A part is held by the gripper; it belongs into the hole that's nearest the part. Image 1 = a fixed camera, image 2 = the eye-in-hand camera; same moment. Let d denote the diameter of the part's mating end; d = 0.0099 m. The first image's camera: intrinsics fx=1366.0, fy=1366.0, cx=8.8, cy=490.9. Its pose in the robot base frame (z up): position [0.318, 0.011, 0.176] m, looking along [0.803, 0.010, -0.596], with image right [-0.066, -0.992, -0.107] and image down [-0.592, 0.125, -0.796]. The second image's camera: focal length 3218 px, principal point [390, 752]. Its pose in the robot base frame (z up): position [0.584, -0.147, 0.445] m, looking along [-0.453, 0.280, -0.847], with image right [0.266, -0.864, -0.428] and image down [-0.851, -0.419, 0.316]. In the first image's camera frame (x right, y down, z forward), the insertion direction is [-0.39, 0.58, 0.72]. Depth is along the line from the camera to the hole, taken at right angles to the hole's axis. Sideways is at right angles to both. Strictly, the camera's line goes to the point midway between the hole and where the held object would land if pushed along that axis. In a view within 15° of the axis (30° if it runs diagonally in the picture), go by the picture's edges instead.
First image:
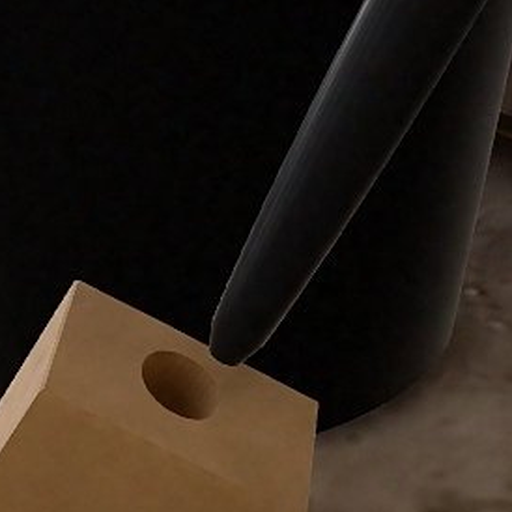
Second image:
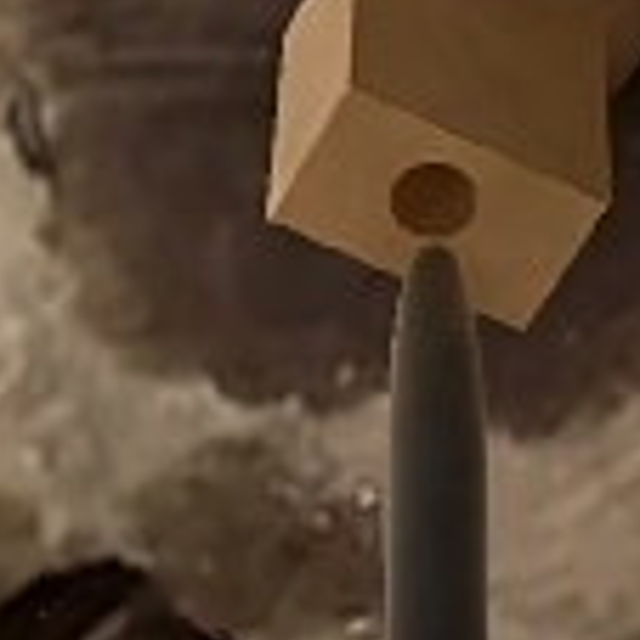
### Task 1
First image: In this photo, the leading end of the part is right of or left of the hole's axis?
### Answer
Right
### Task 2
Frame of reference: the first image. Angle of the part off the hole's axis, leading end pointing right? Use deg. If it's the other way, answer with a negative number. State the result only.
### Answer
+7.6
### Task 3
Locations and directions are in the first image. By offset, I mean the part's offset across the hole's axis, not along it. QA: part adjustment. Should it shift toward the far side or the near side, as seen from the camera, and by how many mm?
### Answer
Far side, 1.8 mm
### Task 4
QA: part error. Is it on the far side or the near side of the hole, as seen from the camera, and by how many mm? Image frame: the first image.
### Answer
Near side, 1.8 mm
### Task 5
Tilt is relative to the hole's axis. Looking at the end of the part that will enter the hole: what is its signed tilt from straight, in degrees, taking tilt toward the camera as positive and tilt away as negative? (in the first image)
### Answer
9.4°
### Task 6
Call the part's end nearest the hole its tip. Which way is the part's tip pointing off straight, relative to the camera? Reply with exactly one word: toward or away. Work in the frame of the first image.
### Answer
toward
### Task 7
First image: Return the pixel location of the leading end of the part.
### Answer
[224, 355]
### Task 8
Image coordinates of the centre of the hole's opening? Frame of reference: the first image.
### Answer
[181, 384]
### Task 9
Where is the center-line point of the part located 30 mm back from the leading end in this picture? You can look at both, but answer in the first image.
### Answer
[348, 135]
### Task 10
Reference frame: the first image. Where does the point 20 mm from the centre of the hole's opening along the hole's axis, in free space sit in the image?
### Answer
[264, 275]
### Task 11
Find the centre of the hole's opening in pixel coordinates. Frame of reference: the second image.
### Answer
[433, 200]
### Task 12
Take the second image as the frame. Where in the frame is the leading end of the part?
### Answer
[434, 258]
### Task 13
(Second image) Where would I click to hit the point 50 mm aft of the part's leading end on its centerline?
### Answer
[436, 432]
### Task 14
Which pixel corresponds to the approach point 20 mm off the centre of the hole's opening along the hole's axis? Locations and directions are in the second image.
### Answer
[431, 292]
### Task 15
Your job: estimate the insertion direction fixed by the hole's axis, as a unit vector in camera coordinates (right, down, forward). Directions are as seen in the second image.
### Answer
[0.02, -0.68, 0.73]
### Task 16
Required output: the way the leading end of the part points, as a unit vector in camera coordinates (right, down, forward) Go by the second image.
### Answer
[0.01, -0.52, 0.86]
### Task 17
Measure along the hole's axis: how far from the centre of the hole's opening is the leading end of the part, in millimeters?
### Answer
8.8 mm
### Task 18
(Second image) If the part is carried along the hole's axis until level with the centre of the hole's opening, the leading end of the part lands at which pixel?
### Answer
[435, 218]
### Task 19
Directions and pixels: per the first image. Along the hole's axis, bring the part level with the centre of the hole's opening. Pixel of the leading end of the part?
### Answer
[189, 401]
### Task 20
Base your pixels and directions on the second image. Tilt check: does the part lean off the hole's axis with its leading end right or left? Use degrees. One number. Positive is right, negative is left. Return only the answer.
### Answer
-0.8
